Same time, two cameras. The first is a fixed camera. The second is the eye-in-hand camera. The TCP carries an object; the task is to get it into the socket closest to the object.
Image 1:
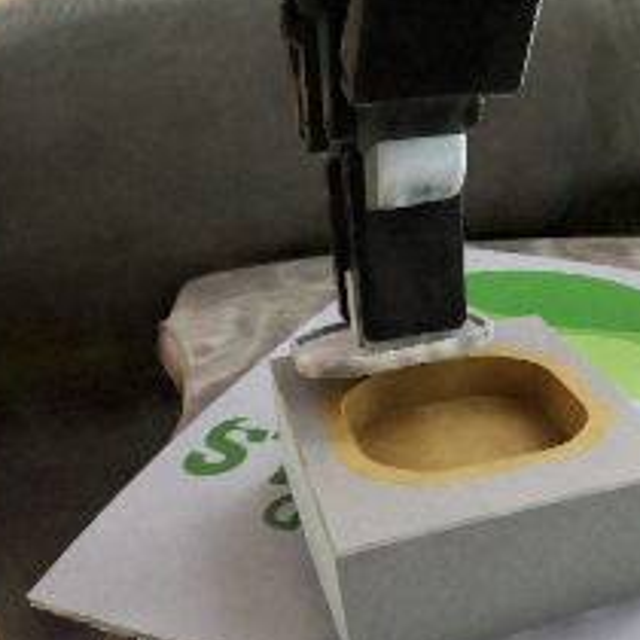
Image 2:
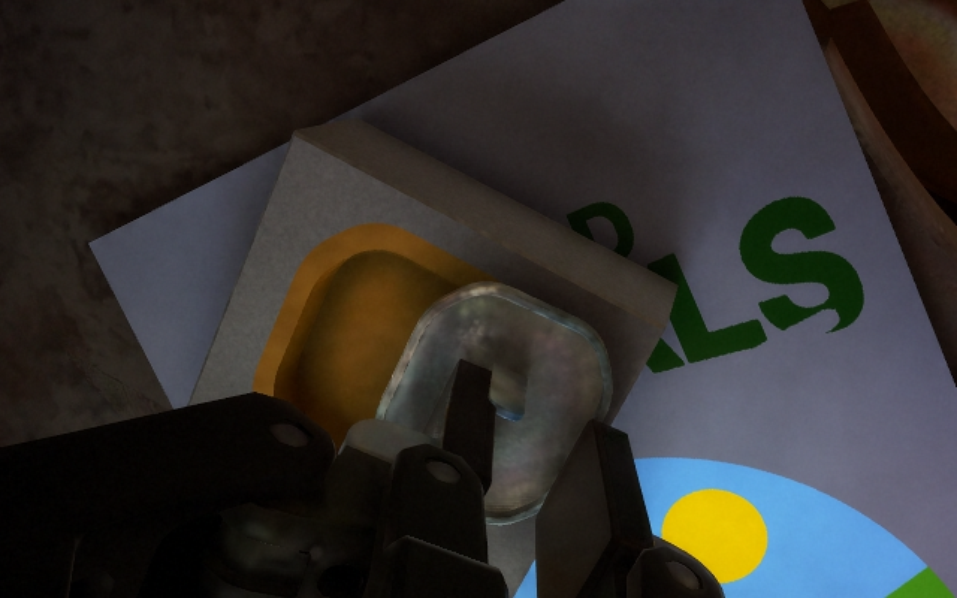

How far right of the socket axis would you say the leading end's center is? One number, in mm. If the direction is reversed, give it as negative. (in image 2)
20.4
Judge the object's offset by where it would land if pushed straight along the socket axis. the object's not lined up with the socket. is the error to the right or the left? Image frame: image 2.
to the right
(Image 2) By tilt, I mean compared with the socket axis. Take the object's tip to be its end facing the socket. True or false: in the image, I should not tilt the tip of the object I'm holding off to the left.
True
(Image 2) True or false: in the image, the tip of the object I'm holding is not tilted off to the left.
False
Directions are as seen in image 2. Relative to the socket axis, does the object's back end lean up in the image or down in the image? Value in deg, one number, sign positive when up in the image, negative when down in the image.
-3
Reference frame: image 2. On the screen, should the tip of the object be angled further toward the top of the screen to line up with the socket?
No
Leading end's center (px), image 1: [390, 345]
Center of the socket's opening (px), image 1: [463, 405]
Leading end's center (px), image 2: [492, 402]
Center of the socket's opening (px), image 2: [389, 384]
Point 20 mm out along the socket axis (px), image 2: [346, 425]
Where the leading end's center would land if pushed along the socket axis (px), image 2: [501, 389]
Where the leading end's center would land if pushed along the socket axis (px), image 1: [391, 373]
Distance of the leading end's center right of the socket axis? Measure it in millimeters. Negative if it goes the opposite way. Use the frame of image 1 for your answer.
-14.3
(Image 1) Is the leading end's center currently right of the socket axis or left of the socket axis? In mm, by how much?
Left, 14.3 mm
